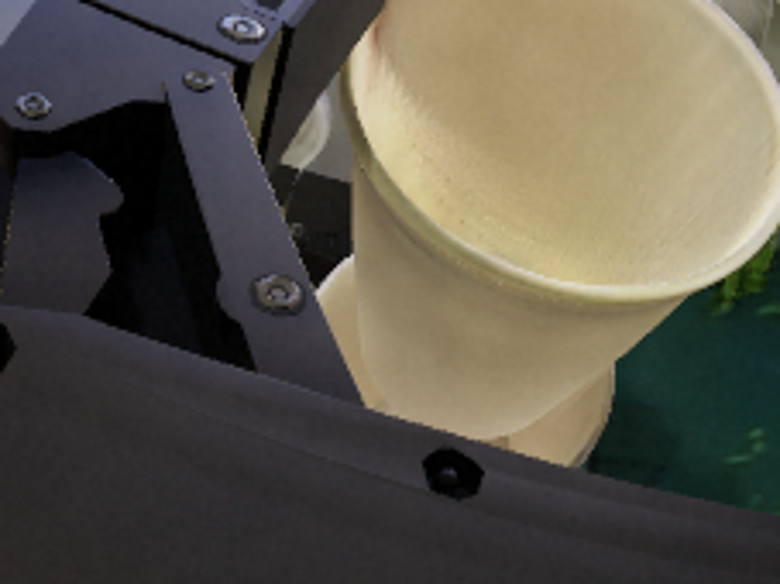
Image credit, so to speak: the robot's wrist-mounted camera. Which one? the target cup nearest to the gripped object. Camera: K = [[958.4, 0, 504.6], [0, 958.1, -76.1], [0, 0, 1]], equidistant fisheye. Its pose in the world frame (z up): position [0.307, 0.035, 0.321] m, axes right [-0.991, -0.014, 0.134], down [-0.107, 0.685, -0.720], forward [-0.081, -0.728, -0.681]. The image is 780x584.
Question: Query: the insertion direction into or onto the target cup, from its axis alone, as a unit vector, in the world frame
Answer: [0.00, 0.00, -1.00]

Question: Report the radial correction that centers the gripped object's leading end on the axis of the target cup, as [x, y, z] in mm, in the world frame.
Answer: [1.8, 3.7, 0.0]

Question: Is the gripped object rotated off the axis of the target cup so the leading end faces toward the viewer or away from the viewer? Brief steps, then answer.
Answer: If it were straight, the gripped object would be seen about 22° from end-on
It's seen about 28° from end-on
Its top leans 28 - 22 = 6° away from the viewer, so its leading end points toward the viewer
So: toward

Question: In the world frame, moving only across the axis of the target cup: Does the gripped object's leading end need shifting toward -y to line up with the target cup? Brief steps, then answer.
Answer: Move to the right ≈ -1.0 mm, along [-0.98, 0.21, 0.00]
Move away from the viewer ≈ -4.0 mm, along [-0.21, -0.98, 0.00]
y: -1.0 × 0.21 + -4.0 × -0.98 = 3.7 mm
So: no

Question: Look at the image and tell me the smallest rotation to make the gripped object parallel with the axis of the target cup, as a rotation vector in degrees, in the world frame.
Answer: [-4, 5, 0]

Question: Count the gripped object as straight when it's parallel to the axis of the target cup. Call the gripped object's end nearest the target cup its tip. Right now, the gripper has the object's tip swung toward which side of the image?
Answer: Left

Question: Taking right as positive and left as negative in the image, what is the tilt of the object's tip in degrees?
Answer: -4°

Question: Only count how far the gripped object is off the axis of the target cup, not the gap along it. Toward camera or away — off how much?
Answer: 4.0 mm away from the camera.

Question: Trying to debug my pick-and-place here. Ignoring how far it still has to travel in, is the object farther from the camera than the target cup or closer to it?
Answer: Farther

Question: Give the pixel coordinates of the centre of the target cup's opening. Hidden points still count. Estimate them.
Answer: (456, 361)

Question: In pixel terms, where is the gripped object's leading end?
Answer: (466, 343)

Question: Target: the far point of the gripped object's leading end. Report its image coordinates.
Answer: (488, 258)

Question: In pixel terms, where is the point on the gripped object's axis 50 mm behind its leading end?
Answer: (512, 241)

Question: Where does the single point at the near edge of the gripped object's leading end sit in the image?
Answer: (440, 436)

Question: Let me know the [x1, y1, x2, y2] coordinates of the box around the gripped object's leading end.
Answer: [359, 253, 568, 441]

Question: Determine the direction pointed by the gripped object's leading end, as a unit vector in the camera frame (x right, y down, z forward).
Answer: [-0.22, 0.76, 0.62]

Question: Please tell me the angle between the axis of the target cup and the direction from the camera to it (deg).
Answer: 21°

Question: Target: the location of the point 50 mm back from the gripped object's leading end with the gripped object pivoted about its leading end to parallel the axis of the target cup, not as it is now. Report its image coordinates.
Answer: (490, 254)

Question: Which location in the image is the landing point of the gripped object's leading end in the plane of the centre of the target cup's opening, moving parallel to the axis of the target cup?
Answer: (464, 348)
